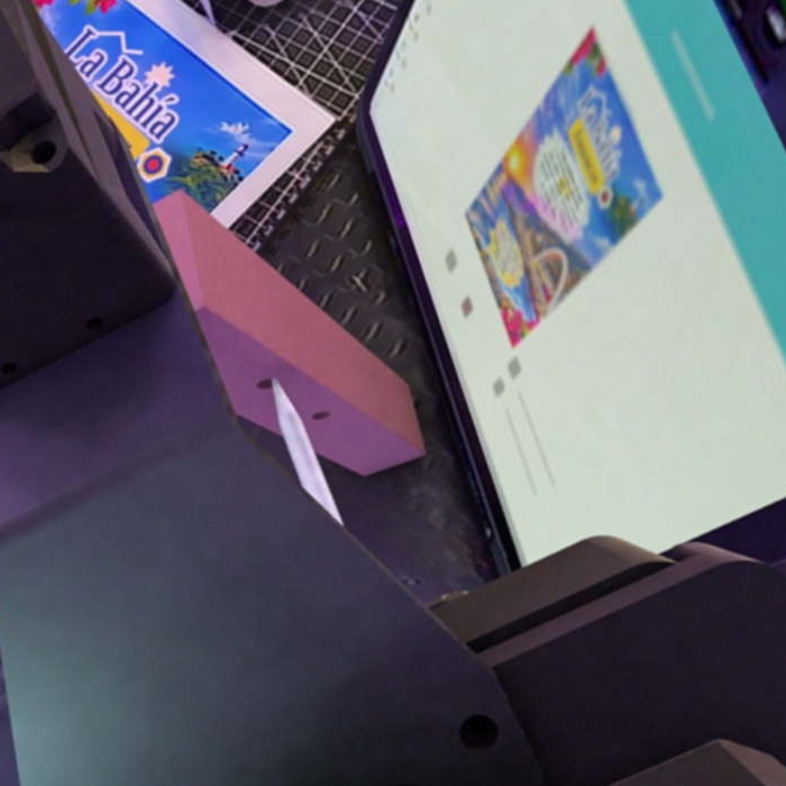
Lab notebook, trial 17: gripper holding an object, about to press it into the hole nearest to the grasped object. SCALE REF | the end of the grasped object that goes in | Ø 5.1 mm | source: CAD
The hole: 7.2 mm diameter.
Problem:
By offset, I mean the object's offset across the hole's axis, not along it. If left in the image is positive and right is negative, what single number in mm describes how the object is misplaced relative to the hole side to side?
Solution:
-2.1 mm
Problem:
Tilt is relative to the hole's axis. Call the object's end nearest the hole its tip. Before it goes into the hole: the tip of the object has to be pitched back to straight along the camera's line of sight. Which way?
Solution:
Toward the lens
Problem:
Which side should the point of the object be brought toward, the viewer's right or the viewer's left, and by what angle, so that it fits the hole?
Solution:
The viewer's right, 6°
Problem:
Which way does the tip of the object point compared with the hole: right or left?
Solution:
Left
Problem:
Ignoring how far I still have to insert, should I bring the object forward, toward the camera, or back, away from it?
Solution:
I should bring it back.
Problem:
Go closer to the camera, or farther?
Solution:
Farther.
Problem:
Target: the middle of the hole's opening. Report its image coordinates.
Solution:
[267, 383]
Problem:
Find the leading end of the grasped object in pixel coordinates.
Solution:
[273, 379]
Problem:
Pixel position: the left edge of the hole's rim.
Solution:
[256, 386]
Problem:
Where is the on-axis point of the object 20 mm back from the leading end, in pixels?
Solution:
[291, 425]
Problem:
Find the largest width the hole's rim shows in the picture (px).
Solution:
23
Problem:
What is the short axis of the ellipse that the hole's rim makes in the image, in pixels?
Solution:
10
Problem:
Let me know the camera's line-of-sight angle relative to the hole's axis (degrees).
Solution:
65
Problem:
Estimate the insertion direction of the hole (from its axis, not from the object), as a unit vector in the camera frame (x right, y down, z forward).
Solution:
[-0.22, -0.95, 0.23]
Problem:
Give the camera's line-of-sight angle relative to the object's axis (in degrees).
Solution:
44
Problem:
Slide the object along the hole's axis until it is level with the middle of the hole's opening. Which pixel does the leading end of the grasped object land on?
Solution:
[271, 369]
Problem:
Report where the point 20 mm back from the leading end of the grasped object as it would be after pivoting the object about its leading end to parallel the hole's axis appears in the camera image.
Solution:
[286, 441]
